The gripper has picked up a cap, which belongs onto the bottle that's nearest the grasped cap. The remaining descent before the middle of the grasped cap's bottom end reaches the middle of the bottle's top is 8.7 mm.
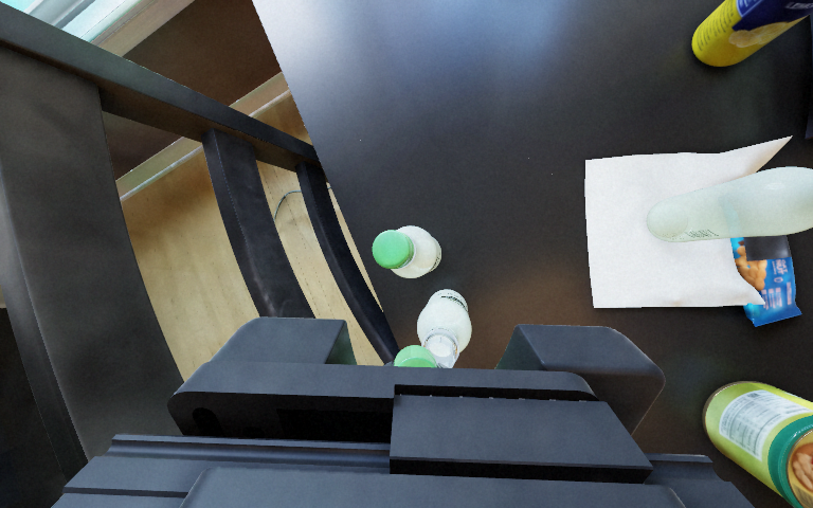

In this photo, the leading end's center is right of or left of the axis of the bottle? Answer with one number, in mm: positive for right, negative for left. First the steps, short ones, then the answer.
Leading end at x=415, y=366, bottle at x=438, y=358
Gap along the axis ≈ 8.7 mm
Pushed straight on, it lands at x=417, y=360
Its miss has a component of 19.8 px left
Scale that way ≈ 1.64 px/mm
Offset = 19.8 / 1.64 = 12.1 mm
So: -12.1
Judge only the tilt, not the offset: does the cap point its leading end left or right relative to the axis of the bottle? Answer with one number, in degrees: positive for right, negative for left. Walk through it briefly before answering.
Leading end at x=415, y=366
10 mm back along its center line: x=415, y=374
If it were straight, that would be at x=412, y=374
The difference has a component of 3.2 px right
At about 1.83 px/mm, that's 3.2 / 1.83 = 1.7 mm
Its tail end leans asin(1.7 / 10) = 10° that way, so its leading end points left
So: -10
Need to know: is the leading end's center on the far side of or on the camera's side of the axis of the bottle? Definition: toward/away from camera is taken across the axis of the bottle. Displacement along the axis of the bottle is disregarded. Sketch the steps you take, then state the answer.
Leading end at x=415, y=366, bottle at x=438, y=358
Gap along the axis ≈ 8.7 mm
Pushed straight on, it lands at x=417, y=360
Its miss has a component of 9.2 px away from the camera
Scale that way ≈ 1.58 px/mm
Offset = 9.2 / 1.58 = 5.8 mm
So: Far side
